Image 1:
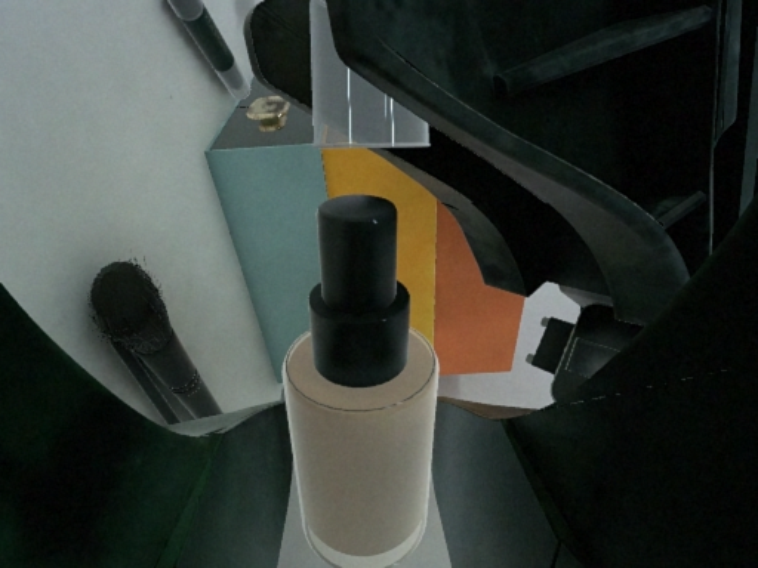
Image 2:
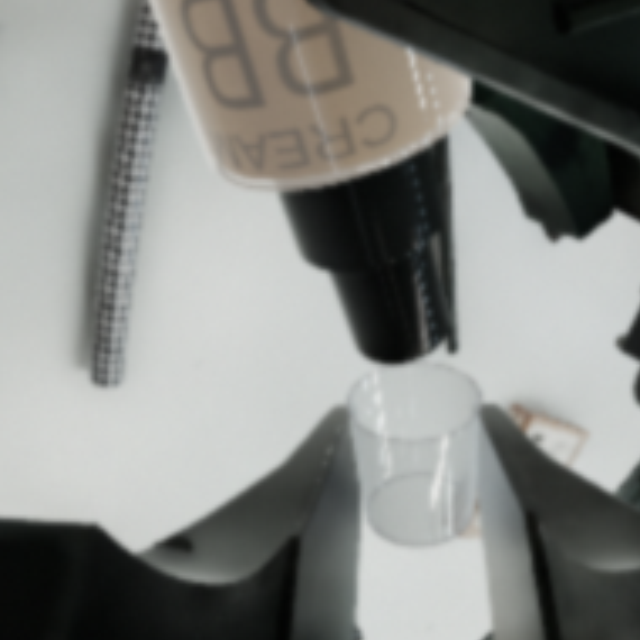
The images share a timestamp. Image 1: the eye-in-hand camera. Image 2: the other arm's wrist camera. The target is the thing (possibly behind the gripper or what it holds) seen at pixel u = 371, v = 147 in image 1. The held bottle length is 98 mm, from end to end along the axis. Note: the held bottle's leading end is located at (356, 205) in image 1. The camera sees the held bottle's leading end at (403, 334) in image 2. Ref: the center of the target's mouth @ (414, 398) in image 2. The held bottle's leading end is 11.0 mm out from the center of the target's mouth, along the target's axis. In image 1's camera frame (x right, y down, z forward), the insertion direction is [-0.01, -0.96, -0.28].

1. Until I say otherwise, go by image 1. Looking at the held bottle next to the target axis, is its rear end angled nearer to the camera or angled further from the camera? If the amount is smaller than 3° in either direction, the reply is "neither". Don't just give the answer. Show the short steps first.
If it were straight, the held bottle would be seen about 96° from end-on
It's seen about 110° from end-on
Its rear end leans 110 - 96 = 14° further from the camera, so its leading end points nearer to the camera
So: further
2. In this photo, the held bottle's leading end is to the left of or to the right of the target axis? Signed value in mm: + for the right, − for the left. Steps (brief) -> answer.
Leading end at (356, 205), target at (371, 147)
Gap along the axis ≈ 11.0 mm
Pushed straight in, it lands at (355, 147)
Its miss has a component of 15.9 px to the left
Scale that way ≈ 5.23 px/mm
Offset = 15.9 / 5.23 = 3.0 mm
So: -3.0
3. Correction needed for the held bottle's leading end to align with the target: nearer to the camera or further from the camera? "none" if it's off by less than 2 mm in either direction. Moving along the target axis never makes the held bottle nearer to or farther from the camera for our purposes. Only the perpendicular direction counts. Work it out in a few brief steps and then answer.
Image 1: leading end at (356, 205), target at (371, 147)
Image 2: leading end at (403, 334), target at (414, 398)
Let g be the gap along the axis, d the offset away from image 1's camera, and s the offset to the right in image 1
s ≈ -3.0 mm
In image 1 it looks 10.9 mm out along the axis: 1.0 g + 0.01 d = 10.9
In image 2 it looks -1.3 mm across the axis (right is positive): -0.81 d + 0.58 s = -1.3
Solving: g = 10.9 mm, d = -0.5 mm
So: none
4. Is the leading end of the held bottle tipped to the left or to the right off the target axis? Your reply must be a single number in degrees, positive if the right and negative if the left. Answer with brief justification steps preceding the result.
Leading end at (356, 205)
50 mm back along its center line: (361, 395)
If it were straight, that would be at (362, 426)
The difference has a component of 0.9 px to the left
At about 4.18 px/mm, that's 0.9 / 4.18 = 0.2 mm
Its rear end leans asin(0.2 / 50) = 0° that way
So: 0
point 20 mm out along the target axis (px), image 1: (372, 249)
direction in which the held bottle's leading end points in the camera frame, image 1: [0.00, -0.87, -0.49]
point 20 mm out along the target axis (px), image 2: (409, 293)
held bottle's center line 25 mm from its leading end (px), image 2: (363, 203)
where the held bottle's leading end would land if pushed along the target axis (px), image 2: (406, 388)
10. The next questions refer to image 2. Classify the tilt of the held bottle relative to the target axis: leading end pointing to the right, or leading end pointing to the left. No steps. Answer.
right
